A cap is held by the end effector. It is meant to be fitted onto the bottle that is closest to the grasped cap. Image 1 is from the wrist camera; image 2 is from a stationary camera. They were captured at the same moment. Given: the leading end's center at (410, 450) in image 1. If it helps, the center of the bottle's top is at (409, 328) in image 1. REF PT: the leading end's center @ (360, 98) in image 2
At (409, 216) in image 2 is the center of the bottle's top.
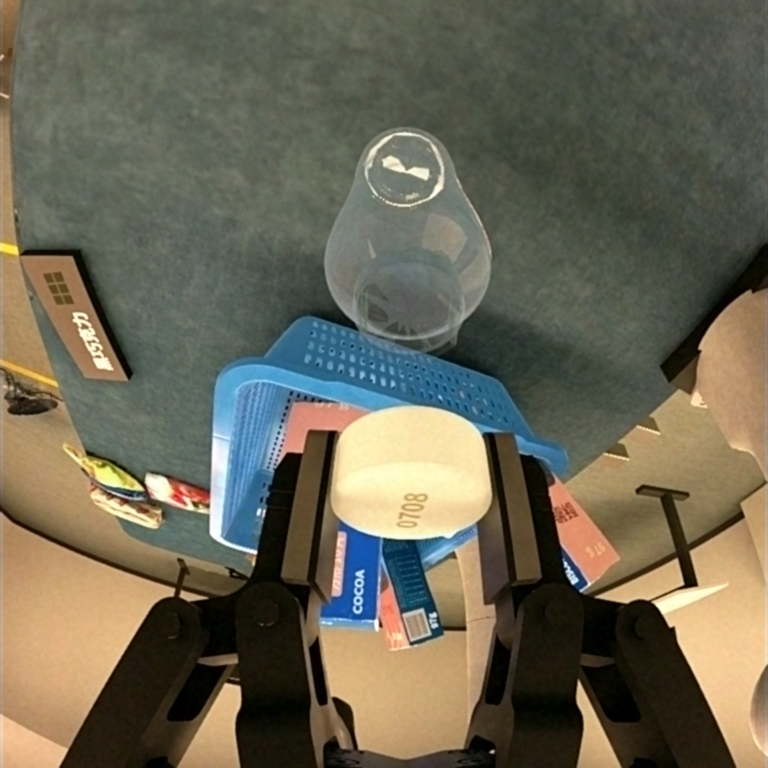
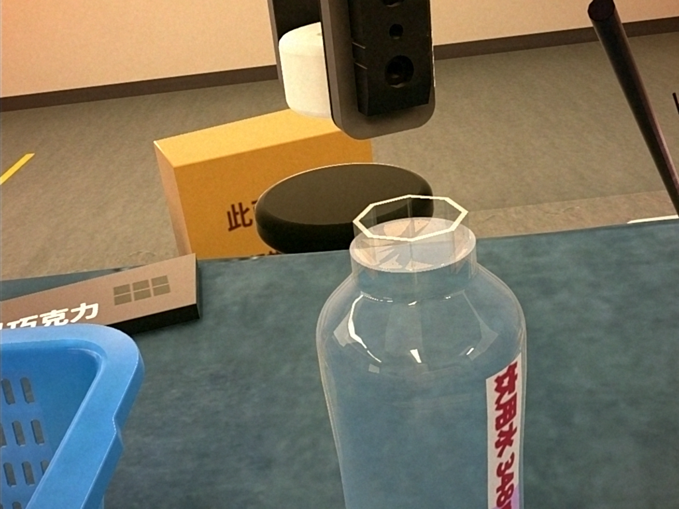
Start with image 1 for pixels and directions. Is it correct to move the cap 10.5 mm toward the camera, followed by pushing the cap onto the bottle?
Yes. It's already straight, so go ahead.

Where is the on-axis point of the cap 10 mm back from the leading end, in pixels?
(410, 486)

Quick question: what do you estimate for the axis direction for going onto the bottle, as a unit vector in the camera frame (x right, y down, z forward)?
[0.04, -0.72, 0.69]

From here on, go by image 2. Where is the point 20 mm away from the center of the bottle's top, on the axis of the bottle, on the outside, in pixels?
(403, 145)

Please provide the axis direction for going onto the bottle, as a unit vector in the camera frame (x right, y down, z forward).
[0.12, 0.89, 0.44]

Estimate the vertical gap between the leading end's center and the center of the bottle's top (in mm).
34.5 mm

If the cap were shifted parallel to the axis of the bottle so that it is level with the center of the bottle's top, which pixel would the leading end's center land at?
(374, 226)

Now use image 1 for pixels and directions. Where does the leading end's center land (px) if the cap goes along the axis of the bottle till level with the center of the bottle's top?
(409, 355)
